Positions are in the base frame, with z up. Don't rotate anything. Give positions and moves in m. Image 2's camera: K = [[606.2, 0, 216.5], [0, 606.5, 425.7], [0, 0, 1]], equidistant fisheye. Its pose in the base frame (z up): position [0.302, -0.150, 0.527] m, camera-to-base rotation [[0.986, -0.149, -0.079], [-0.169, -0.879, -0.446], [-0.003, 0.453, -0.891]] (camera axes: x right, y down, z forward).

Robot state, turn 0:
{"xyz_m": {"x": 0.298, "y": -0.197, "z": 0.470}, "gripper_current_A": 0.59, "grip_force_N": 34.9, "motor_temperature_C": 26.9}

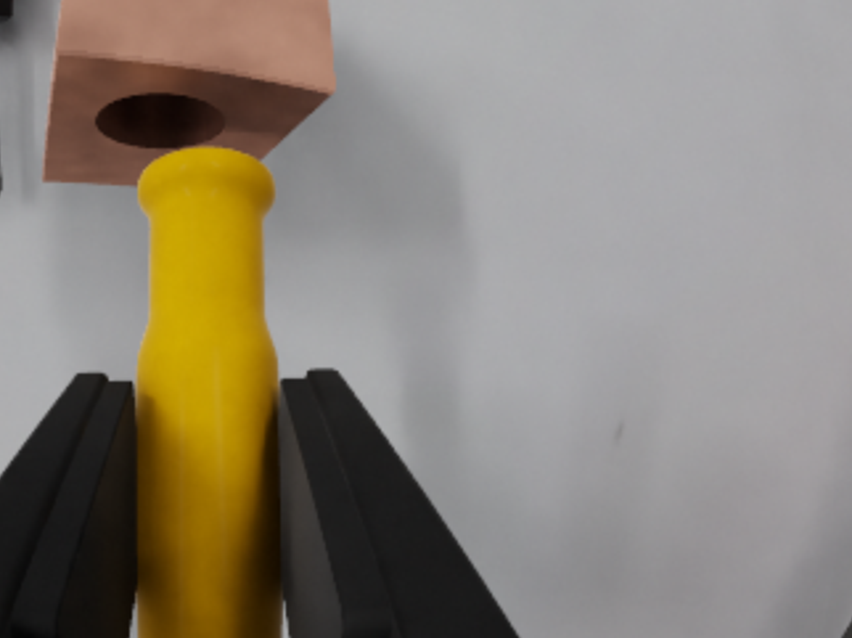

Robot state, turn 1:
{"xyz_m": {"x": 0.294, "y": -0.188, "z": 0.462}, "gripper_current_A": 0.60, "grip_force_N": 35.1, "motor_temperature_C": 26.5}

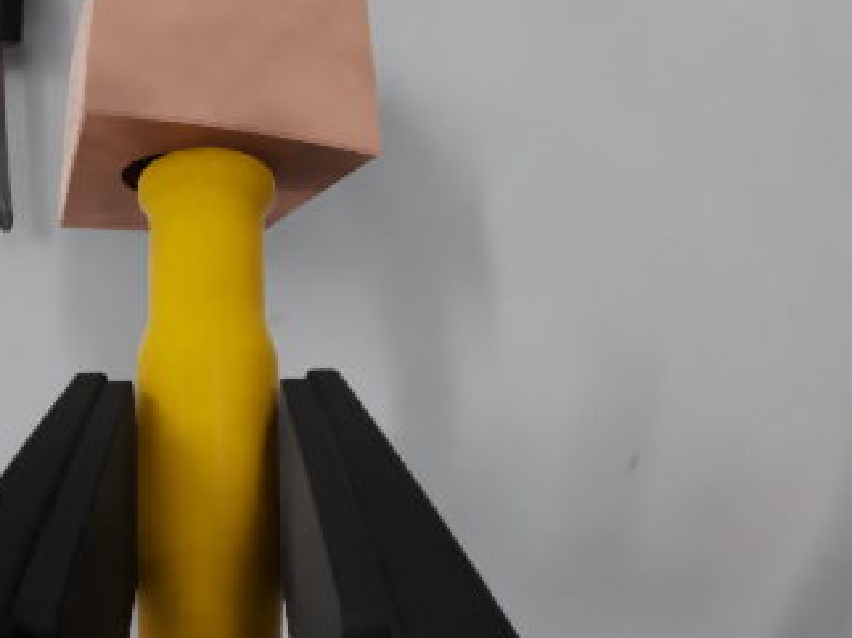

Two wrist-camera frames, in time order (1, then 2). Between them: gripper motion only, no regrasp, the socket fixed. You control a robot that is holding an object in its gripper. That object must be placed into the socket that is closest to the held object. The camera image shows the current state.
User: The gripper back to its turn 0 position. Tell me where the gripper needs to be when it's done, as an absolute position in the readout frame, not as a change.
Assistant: {"x": 0.298, "y": -0.197, "z": 0.470}
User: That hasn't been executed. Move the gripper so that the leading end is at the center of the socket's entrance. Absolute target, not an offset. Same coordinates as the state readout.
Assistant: {"x": 0.292, "y": -0.188, "z": 0.458}
